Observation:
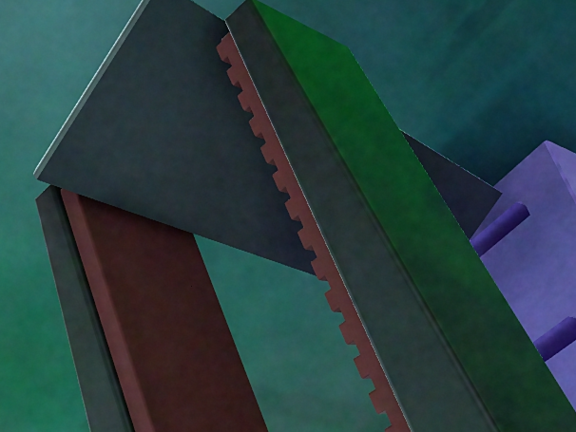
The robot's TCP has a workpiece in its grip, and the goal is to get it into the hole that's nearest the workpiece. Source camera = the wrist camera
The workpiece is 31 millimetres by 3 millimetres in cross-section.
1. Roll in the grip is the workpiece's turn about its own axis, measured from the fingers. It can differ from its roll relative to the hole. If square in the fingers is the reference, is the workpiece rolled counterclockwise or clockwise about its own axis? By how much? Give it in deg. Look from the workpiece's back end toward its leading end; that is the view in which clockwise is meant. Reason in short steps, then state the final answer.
Across its leading end, its midline runs from (414, 307) to (497, 189)
Square in the fingers, that would run from (400, 286) to (514, 209)
So it's rolled about 23° counterclockwise
=> counterclockwise, 23 degrees
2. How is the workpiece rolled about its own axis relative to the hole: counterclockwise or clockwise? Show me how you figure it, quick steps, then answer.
Across its leading end, its midline runs from (414, 307) to (497, 189)
Matched to the hole, that would run from (400, 286) to (514, 209)
So it's rolled about 24° counterclockwise
=> counterclockwise
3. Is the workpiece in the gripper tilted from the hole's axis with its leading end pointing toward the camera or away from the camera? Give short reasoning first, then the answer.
Leading end at (455, 249)
50 mm back along its center line: (304, 177)
If it were straight, that would be at (262, 190)
The difference has a component of 31.0 px toward the camera
At about 3.08 px/mm, that's 31.0 / 3.08 = 10.1 mm
Its back end leans asin(10.1 / 50) = 12° that way, so its leading end points away from the camera
=> away
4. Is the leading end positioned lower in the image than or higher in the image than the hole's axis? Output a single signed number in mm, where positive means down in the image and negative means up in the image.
1.0
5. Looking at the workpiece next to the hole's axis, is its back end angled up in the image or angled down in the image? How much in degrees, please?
up, 5 degrees
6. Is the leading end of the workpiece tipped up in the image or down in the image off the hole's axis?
down
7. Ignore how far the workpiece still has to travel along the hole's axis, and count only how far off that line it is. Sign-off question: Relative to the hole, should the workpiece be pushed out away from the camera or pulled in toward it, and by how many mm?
Out away from the camera, 4.1 mm
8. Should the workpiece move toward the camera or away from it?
away
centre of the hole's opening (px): (474, 250)
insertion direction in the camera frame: [0.74, 0.25, 0.62]
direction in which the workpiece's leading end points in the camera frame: [0.58, 0.29, 0.76]
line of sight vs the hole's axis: 45 degrees
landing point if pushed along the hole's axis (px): (485, 258)
